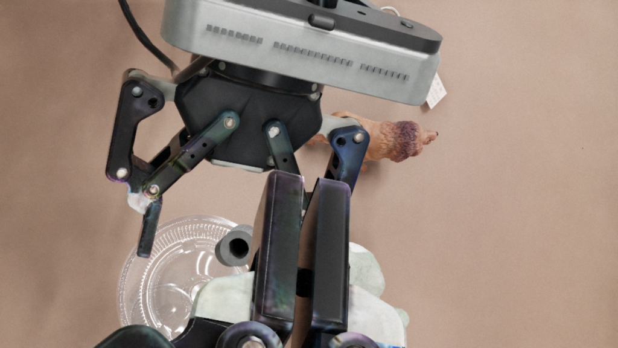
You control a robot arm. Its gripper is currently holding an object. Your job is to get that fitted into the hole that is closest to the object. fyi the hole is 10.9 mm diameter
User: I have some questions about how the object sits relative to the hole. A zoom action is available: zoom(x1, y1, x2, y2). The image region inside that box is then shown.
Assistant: zoom(210, 210, 310, 310)
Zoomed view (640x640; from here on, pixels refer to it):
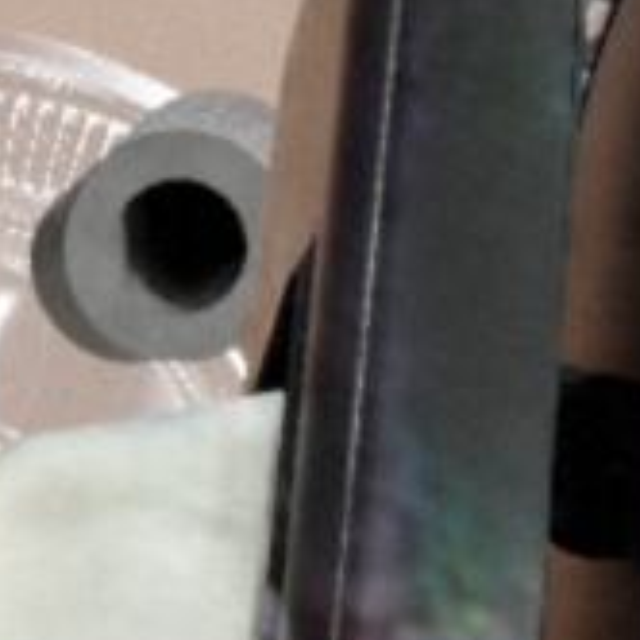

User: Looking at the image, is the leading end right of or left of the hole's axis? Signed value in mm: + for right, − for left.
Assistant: 9

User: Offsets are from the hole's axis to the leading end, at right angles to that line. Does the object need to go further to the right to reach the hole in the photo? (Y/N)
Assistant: N

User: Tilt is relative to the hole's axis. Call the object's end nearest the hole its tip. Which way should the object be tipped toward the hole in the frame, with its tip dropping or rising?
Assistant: rising

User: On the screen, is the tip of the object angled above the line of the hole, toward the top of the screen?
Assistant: No

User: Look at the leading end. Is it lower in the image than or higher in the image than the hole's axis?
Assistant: lower

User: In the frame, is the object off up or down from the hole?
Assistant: down

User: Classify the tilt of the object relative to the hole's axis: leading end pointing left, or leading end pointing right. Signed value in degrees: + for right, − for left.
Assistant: -6.2

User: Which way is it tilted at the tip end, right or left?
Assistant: left
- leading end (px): (275, 338)
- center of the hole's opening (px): (178, 247)
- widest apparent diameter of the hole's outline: 137 px
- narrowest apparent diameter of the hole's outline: 134 px
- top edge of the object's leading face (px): (275, 298)
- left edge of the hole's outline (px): (110, 247)
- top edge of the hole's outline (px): (178, 178)
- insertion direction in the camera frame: [-0.03, 0.00, 1.00]
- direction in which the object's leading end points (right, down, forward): [-0.14, 0.11, 0.98]

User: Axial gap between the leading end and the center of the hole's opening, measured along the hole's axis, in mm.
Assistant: Hard to tell when looking along the axis: roughly 6 to 42 mm. A look from the side would settle it.
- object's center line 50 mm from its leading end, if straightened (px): (234, 446)
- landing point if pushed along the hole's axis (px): (295, 288)
